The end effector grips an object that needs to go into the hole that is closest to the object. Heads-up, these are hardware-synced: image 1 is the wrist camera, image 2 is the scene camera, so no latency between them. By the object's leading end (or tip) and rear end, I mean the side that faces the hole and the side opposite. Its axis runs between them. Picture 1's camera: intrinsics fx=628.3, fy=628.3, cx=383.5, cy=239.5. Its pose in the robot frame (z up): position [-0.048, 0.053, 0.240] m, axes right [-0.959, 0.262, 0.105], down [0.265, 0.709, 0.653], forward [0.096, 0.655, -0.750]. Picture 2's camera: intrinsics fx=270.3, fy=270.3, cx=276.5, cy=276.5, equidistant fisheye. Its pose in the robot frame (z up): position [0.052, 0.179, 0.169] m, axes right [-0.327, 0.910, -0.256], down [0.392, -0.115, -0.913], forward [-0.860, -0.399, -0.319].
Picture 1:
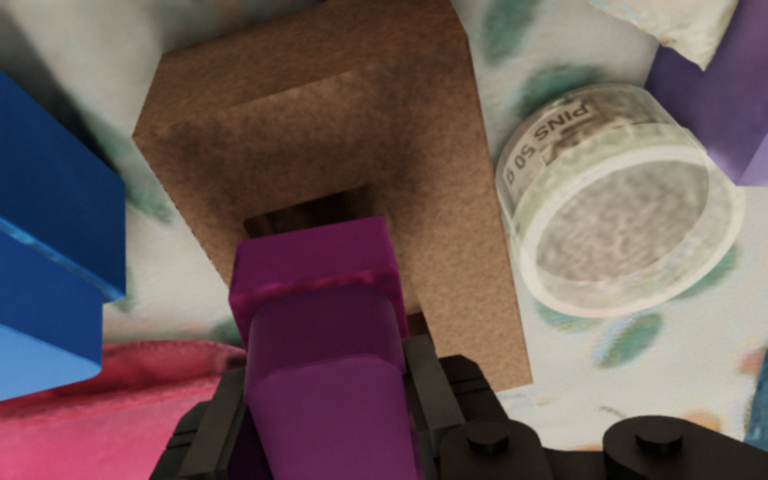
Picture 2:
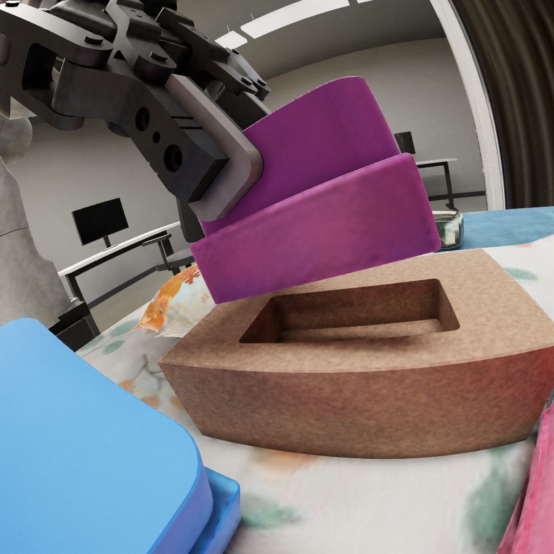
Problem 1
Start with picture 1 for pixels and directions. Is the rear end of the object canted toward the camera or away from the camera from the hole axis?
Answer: Toward
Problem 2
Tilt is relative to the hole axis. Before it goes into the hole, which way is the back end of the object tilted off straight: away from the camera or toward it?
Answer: The back end is tilted 10° toward the camera.
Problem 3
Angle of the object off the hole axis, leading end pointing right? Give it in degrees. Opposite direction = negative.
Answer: -1
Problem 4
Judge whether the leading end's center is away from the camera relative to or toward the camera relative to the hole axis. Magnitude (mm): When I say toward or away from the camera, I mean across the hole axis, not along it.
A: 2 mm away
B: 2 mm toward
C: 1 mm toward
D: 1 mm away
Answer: B
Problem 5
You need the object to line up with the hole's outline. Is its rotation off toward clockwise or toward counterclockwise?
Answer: It's off toward clockwise.
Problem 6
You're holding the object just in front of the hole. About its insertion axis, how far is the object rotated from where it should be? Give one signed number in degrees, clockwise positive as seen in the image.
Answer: +8°
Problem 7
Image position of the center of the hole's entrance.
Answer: x=350, y=294
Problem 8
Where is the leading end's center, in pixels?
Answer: x=337, y=343
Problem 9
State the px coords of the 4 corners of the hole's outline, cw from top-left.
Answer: x=240, y=220, x=377, y=181, x=437, y=352, x=330, y=380
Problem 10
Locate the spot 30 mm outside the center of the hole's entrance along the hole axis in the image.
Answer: x=359, y=392
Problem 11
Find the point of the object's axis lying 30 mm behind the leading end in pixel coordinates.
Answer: x=346, y=445
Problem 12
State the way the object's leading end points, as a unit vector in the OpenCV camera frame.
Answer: [-0.12, -0.51, 0.85]
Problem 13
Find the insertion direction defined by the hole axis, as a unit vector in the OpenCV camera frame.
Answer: [-0.11, -0.65, 0.75]
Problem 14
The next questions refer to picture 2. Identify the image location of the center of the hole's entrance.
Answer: x=347, y=310
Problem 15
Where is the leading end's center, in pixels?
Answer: x=324, y=262
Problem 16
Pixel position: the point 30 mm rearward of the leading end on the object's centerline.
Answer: x=283, y=161
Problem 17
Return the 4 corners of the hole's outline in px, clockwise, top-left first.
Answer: x=272, y=296, x=438, y=277, x=461, y=329, x=236, y=343
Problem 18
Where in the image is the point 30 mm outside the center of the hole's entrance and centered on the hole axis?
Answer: x=328, y=214
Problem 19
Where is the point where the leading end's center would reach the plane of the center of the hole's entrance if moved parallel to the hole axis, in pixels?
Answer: x=335, y=316
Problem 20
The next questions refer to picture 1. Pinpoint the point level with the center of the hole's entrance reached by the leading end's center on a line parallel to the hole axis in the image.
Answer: x=333, y=289
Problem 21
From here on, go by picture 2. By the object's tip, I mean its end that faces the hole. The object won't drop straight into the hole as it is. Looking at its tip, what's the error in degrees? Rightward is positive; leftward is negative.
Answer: +9°
